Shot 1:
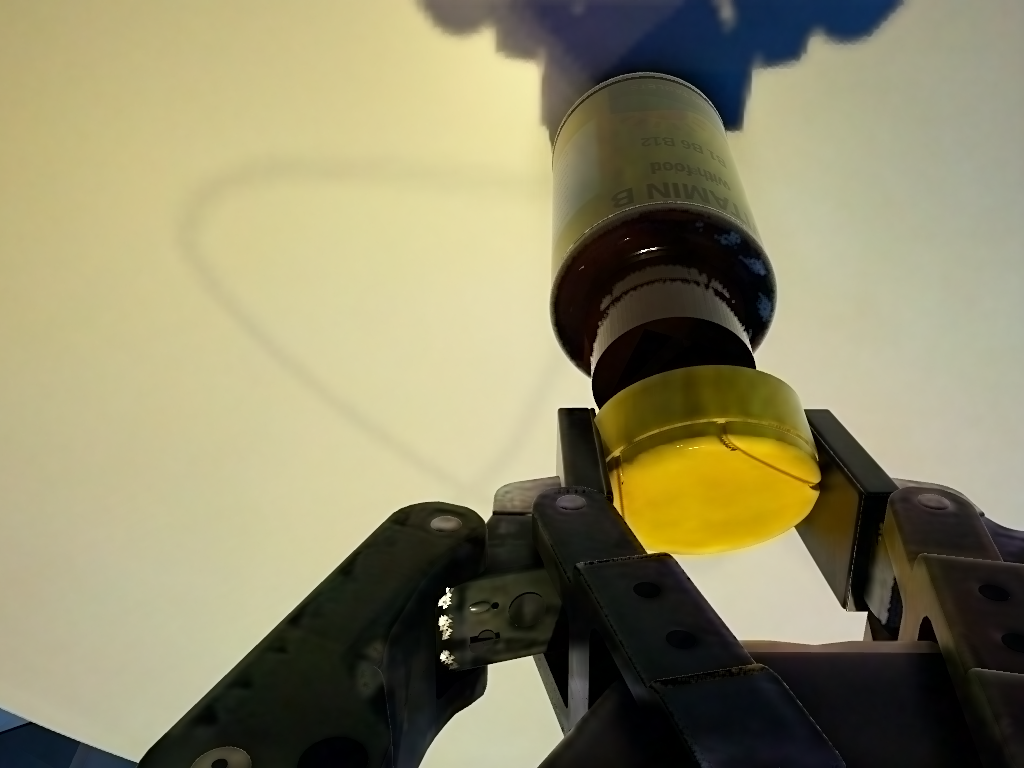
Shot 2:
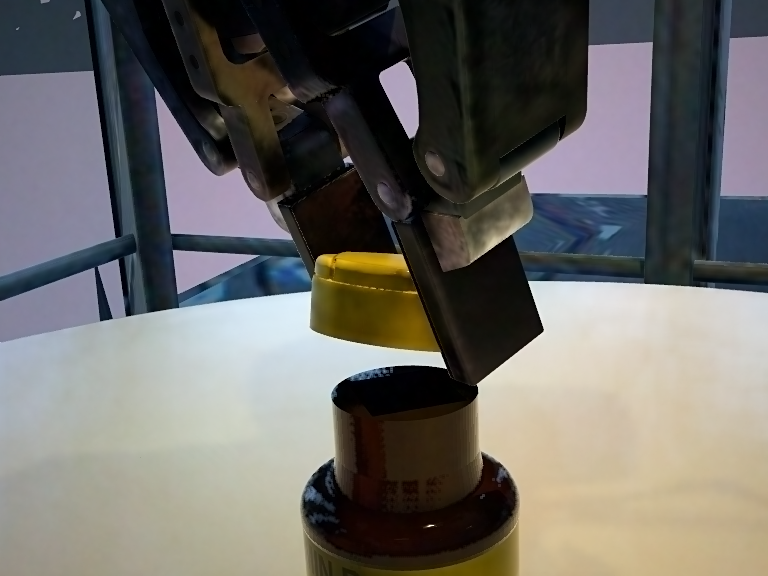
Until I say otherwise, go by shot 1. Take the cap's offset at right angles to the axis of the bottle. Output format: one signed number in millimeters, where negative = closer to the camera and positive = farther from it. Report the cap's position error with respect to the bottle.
2

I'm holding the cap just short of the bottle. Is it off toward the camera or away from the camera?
It's off away from the camera.

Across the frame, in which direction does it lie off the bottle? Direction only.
right

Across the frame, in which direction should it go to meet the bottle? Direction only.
left

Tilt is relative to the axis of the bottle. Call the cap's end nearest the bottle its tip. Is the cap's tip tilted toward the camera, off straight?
Yes.
